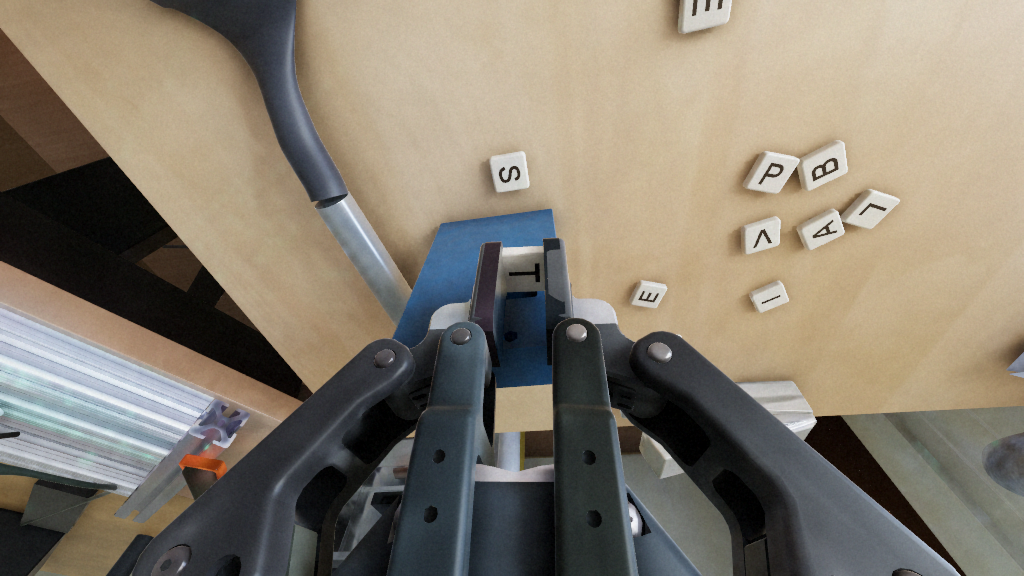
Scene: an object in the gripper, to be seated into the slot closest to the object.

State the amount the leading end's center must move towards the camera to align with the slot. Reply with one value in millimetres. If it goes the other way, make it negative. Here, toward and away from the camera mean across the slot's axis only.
-3.8
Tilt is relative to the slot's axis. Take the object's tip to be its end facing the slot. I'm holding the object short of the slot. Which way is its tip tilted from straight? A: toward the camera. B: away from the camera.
B
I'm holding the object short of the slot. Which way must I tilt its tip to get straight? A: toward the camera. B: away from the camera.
A
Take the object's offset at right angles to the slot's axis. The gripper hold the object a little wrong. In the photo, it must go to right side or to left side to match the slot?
Left side
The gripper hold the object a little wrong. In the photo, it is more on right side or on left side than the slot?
Right side
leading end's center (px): (525, 289)
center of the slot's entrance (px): (512, 294)
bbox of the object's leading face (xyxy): [501, 284, 550, 293]
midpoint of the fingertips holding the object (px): (523, 260)
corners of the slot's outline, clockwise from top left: (488, 292), (537, 287), (537, 296), (487, 301)
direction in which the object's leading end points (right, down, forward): [0.08, 0.73, 0.68]
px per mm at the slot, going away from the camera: 1.5
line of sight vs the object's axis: 47.0°
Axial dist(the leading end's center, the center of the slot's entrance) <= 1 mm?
no
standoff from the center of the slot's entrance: 4.5 mm
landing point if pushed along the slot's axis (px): (527, 297)
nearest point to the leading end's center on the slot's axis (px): (510, 285)
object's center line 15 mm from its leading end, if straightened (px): (520, 256)
